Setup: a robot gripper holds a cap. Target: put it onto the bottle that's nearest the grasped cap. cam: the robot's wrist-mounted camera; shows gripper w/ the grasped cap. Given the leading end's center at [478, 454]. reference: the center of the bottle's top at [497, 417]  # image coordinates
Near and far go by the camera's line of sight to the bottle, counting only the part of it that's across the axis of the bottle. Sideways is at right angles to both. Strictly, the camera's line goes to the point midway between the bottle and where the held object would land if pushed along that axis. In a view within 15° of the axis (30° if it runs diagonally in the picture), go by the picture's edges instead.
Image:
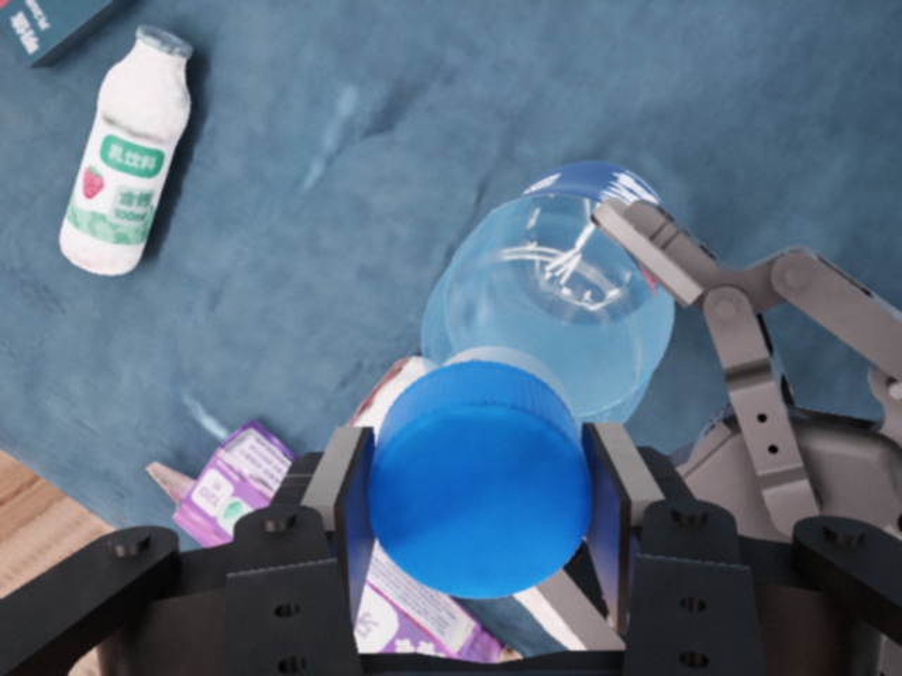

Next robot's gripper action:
Tilt the cap's back end 13° left and 6° away from the camera, pivoting on its leading end. Then guide it straight on.
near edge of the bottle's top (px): [529, 354]
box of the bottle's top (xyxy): [425, 346, 573, 485]
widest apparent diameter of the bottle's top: 153 px
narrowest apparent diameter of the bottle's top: 133 px
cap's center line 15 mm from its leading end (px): [479, 493]
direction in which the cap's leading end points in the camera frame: [0.02, -0.33, 0.94]
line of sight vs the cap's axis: 28°
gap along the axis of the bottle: 1.90 cm
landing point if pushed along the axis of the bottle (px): [497, 415]
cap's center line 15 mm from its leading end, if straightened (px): [459, 492]
